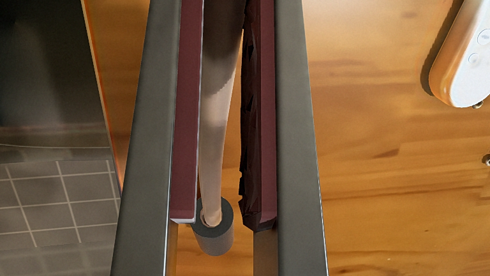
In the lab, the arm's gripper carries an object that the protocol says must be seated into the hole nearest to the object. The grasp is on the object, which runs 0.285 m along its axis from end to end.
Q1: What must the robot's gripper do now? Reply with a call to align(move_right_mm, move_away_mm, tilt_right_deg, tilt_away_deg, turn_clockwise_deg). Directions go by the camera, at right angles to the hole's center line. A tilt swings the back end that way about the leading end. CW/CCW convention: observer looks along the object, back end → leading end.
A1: align(-0.7, 8.9, -2, 2, 0)
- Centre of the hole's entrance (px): [211, 215]
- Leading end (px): [213, 217]
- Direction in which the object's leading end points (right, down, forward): [-0.06, 0.45, 0.89]
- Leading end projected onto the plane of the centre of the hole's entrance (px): [215, 230]
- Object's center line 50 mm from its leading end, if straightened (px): [206, 182]
